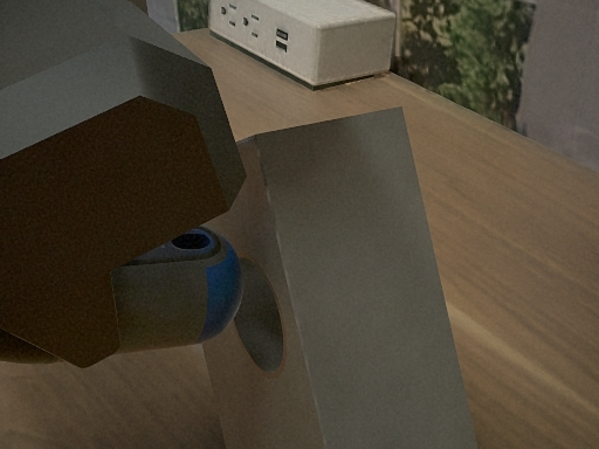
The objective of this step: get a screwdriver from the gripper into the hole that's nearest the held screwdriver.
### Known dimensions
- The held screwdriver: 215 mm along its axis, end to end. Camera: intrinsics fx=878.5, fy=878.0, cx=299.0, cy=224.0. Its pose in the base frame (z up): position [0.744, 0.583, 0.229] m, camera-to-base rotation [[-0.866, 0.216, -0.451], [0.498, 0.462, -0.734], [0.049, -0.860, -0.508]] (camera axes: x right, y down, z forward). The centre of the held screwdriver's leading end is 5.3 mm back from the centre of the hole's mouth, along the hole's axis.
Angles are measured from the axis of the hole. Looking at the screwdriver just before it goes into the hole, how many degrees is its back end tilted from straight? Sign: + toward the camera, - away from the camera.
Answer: +5.4°
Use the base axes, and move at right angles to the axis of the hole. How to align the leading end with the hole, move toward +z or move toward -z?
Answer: -z
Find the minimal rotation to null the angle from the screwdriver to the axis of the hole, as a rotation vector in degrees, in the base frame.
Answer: [0, 10, 1]
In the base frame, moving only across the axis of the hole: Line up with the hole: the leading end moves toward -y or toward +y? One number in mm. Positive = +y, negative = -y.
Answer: 3.2
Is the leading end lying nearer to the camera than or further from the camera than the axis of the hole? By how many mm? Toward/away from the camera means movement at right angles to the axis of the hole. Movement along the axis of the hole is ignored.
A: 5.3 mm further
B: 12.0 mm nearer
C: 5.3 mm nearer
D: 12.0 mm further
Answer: C
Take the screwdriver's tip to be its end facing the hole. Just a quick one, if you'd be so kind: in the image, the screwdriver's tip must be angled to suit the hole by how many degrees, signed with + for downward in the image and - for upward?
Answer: -8.7°
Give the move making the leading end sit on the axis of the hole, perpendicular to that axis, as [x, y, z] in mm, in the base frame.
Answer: [0.0, 3.2, -12.3]
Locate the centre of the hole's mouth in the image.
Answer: [254, 315]
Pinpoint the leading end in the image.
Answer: [233, 279]
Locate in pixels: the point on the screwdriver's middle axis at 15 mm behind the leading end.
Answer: [185, 283]
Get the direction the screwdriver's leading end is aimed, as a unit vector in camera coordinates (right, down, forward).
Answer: [0.85, -0.05, 0.52]
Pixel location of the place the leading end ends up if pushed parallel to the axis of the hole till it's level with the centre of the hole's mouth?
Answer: [250, 274]
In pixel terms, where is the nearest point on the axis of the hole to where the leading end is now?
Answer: [238, 320]
